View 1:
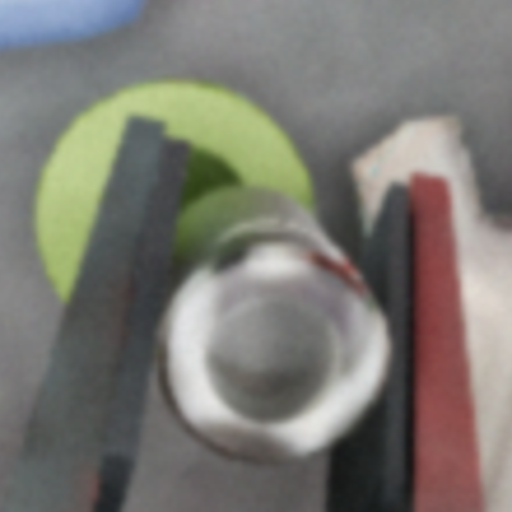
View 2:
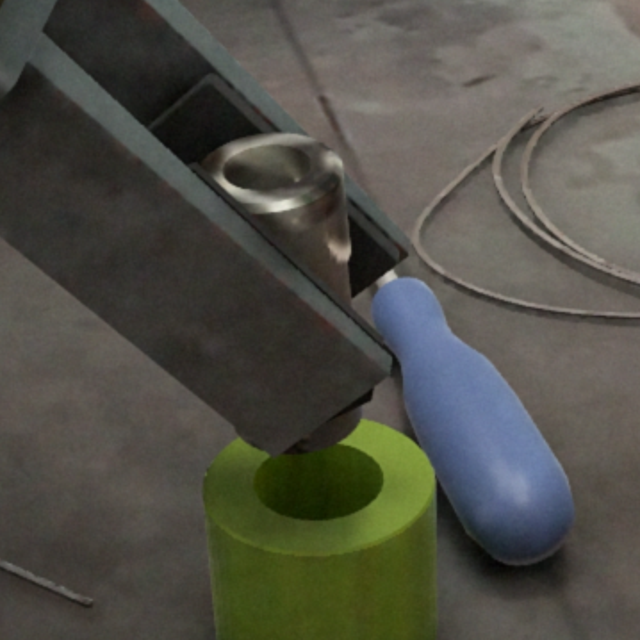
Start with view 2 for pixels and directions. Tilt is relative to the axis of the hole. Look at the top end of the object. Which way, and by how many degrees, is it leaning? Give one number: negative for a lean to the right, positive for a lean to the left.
+3°

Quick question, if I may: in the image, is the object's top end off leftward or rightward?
It is off 3° leftward.

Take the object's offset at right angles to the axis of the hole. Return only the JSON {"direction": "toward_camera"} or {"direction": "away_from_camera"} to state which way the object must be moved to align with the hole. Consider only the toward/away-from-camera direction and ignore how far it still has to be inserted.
{"direction": "away_from_camera"}

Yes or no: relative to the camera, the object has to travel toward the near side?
No

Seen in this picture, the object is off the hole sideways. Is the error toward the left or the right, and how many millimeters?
Toward the left, 2.7 mm

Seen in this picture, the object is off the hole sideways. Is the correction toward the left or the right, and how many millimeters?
Toward the right, 2.7 mm

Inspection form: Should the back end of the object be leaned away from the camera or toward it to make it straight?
The back end should be leaned 2° away from the camera.
